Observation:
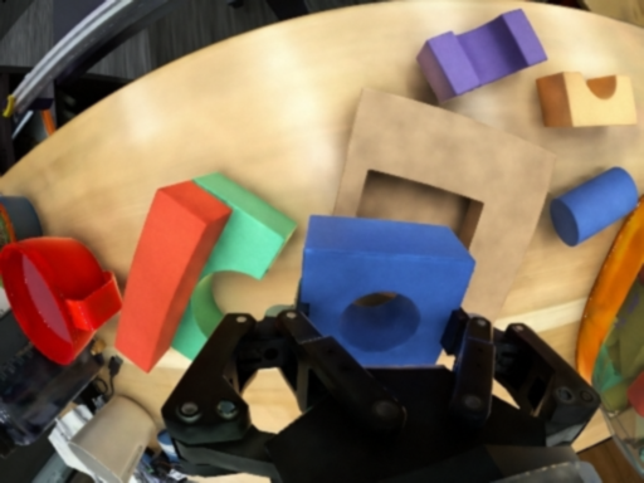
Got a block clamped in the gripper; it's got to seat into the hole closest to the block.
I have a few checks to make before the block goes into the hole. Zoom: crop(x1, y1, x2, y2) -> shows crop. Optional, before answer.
crop(230, 50, 550, 370)
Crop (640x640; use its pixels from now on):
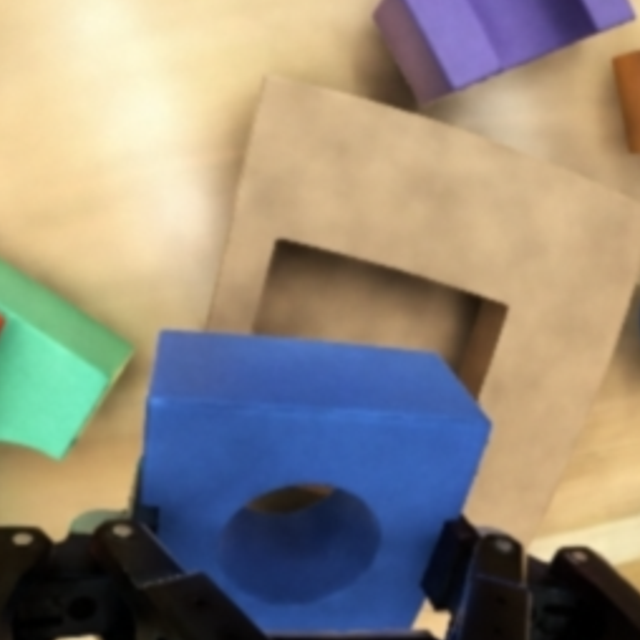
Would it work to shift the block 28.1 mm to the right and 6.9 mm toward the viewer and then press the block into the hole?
Not yet. Tilt the block's tail end 3 degrees to the left and 10 degrees toward the viewer, pivoting on its leading end. Turn it 8 degrees clockwise, as seen from its tail end. Then make that move, and push it straight in.
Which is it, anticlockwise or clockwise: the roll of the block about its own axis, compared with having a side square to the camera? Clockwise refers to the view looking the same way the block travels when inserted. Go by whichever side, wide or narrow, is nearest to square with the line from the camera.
clockwise
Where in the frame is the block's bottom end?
[283, 461]
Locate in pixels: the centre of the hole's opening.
[362, 388]
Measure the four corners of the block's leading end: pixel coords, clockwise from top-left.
[157, 326], [439, 350], [376, 561], [146, 551]
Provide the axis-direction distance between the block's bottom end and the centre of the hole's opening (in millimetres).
22.5 mm
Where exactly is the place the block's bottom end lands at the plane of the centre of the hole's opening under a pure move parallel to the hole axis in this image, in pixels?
[281, 430]
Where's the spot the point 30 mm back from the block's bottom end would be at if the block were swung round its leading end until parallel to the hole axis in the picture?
[286, 515]
